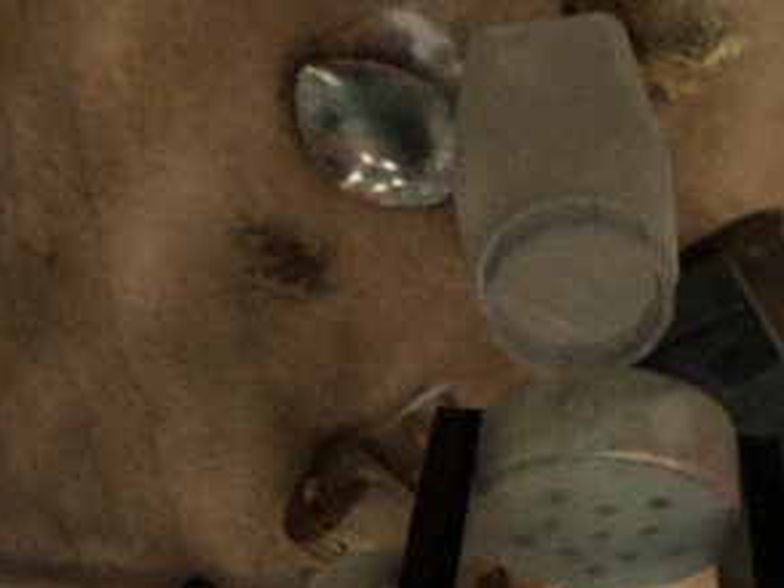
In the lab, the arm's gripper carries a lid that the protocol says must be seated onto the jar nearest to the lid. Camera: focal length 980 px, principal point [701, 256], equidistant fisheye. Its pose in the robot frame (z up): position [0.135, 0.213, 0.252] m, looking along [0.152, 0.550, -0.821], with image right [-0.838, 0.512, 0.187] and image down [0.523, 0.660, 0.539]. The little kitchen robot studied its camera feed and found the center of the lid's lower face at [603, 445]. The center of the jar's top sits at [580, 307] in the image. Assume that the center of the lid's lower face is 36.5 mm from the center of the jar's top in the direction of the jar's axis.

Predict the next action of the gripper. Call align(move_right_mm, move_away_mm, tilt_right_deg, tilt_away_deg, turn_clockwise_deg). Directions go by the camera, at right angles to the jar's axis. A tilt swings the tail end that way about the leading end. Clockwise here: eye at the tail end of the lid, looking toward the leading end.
align(-0.1, 0.1, 8, -9, 0)
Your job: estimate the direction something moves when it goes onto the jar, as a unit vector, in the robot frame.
[0.00, 0.00, -1.00]
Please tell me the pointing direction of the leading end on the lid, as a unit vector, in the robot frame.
[-0.21, -0.07, -0.98]
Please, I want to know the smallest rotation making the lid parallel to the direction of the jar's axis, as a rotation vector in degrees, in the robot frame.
[4, -12, 0]
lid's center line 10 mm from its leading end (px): [602, 499]
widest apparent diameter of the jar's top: 190 px
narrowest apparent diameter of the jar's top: 154 px
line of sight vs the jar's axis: 36.0°
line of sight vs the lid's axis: 54.0°
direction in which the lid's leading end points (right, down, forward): [-0.05, -0.68, 0.73]
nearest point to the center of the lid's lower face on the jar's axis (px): [602, 446]
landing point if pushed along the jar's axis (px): [581, 307]
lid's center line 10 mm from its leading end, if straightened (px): [610, 492]
